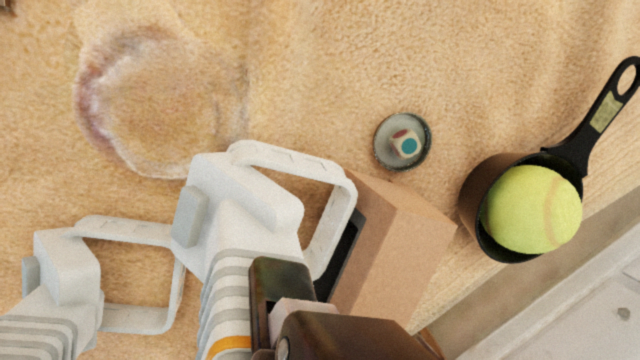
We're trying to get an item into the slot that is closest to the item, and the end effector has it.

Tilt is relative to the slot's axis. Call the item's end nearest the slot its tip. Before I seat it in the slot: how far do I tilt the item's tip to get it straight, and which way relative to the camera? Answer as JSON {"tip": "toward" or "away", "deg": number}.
{"tip": "away", "deg": 3}

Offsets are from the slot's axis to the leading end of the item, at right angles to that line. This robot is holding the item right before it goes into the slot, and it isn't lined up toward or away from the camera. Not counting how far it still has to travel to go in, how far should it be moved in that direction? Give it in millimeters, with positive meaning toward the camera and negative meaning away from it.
-8.4 mm

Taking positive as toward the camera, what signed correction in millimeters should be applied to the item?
-8.4 mm

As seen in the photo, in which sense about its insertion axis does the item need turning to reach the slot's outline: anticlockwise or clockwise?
anticlockwise

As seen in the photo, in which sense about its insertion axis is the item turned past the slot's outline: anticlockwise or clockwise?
clockwise

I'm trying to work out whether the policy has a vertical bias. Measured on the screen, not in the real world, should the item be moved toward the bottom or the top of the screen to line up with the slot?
Bottom

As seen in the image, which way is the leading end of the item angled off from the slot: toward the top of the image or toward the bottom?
top
